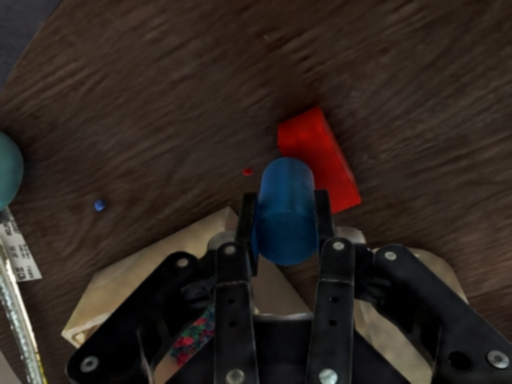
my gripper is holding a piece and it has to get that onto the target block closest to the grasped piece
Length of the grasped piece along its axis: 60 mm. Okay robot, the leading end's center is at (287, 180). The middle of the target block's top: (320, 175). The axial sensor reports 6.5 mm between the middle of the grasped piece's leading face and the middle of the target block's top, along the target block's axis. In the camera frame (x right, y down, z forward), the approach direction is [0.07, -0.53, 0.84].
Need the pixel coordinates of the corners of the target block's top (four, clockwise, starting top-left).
(276, 145), (322, 124), (362, 203), (319, 220)

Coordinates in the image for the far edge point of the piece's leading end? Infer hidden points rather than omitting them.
(289, 202)

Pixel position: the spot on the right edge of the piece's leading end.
(313, 178)

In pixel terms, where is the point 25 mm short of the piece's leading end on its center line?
(287, 201)

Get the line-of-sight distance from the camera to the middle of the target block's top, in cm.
25.0 cm

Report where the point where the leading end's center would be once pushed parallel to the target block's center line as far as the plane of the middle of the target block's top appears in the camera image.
(287, 174)

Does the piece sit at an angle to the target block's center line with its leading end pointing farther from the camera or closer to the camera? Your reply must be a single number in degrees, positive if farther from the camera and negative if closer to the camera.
+4.2

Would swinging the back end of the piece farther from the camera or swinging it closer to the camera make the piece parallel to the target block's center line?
farther

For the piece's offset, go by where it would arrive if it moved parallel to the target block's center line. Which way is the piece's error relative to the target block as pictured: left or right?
Left
